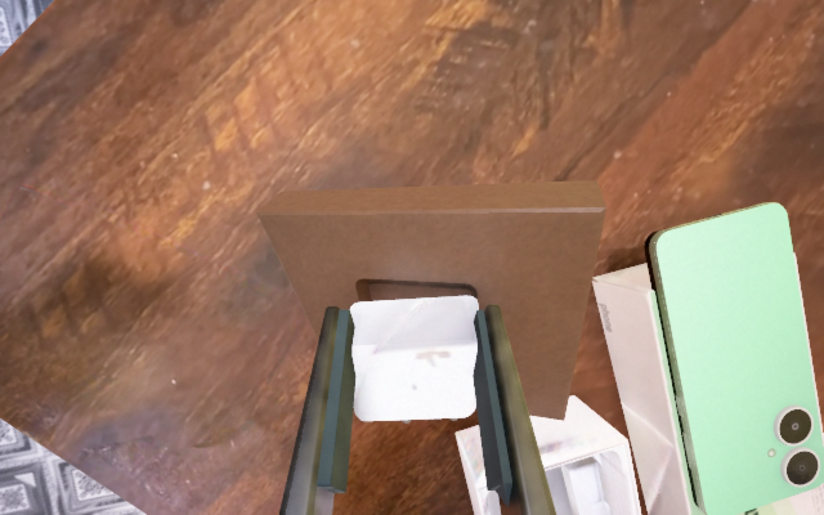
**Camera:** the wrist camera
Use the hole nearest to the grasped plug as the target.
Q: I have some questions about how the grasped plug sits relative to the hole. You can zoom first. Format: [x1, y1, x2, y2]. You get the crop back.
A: [290, 220, 560, 490]
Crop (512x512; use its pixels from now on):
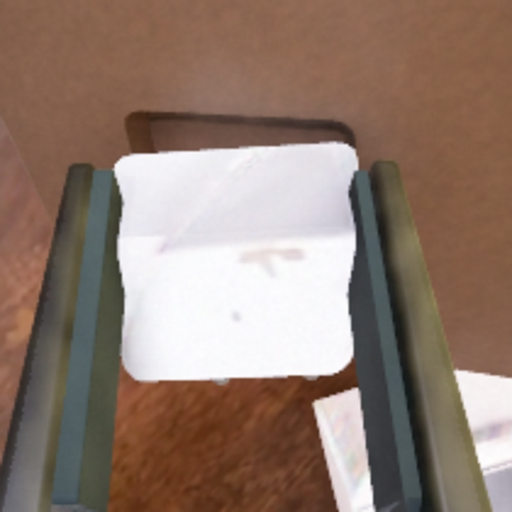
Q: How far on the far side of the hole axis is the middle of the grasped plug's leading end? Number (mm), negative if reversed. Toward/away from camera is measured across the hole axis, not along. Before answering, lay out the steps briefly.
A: Leading end at (235, 219), hole at (241, 197)
Gap along the axis ≈ 8.1 mm
Pushed straight in, it lands at (244, 189)
Its miss has a component of 8.4 px nearer to the camera
Scale that way ≈ 3.07 px/mm
Offset = 8.4 / 3.07 = 2.7 mm
Final answer: -2.7
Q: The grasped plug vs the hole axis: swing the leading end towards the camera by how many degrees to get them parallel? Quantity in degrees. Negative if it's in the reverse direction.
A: 3
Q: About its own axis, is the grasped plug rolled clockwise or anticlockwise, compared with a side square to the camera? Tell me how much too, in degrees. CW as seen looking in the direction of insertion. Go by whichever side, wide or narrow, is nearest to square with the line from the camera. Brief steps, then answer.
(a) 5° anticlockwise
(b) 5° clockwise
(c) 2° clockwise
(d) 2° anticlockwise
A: Across its leading end, its midline runs from (124, 225) to (348, 213)
Square to the camera, that would run from (122, 218) to (348, 220)
So it's rolled about 5° anticlockwise
Final answer: a
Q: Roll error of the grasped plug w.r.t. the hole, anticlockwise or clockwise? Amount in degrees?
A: 4° clockwise
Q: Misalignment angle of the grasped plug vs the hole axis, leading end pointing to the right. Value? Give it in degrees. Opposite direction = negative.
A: -14
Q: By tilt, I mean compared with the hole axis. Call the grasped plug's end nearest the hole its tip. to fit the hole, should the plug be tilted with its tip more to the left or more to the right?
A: right
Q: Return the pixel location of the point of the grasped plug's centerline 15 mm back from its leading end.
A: (235, 285)
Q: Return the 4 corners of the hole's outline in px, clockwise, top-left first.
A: (108, 109), (352, 121), (362, 277), (159, 253)
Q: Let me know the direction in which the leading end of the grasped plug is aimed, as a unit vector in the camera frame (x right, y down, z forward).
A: [0.01, -0.61, 0.79]
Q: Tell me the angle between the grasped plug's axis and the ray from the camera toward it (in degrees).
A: 51
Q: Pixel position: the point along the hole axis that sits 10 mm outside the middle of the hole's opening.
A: (229, 234)
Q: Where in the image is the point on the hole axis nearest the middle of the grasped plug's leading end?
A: (231, 227)
